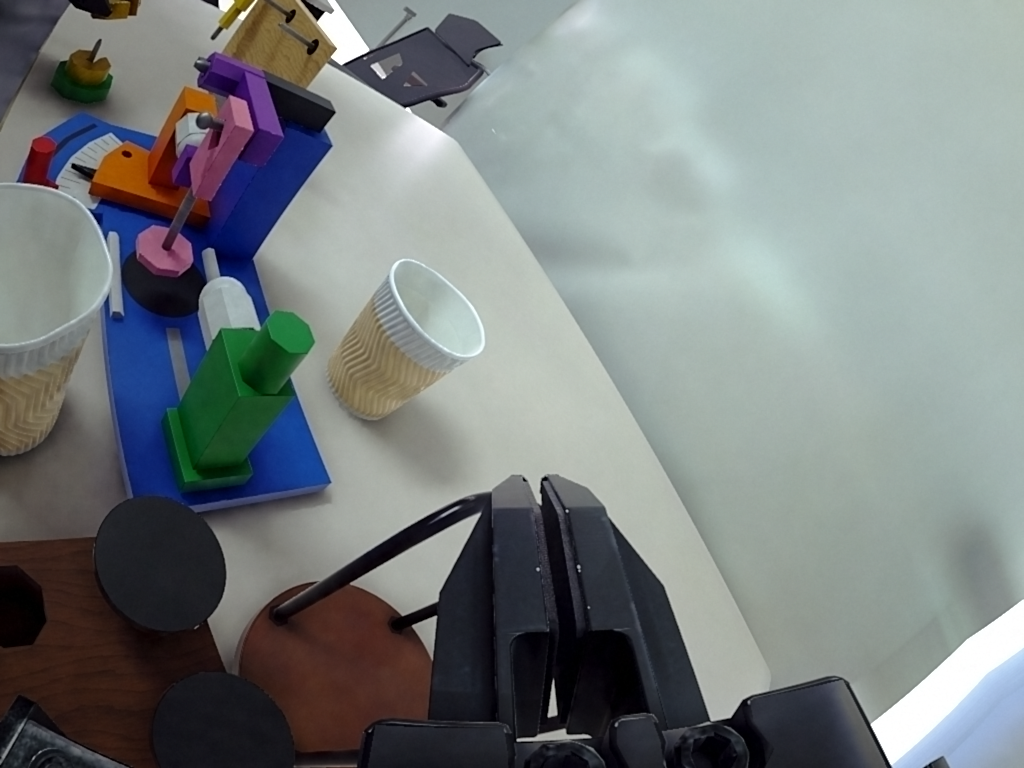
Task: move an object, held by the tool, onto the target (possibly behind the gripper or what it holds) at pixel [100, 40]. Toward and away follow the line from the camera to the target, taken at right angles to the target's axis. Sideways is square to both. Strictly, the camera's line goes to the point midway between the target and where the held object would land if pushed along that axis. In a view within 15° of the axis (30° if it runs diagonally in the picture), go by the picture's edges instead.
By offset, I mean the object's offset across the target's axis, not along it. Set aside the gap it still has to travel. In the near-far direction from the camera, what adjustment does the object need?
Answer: Move it farther from the camera.
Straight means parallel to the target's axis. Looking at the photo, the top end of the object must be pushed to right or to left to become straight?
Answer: right
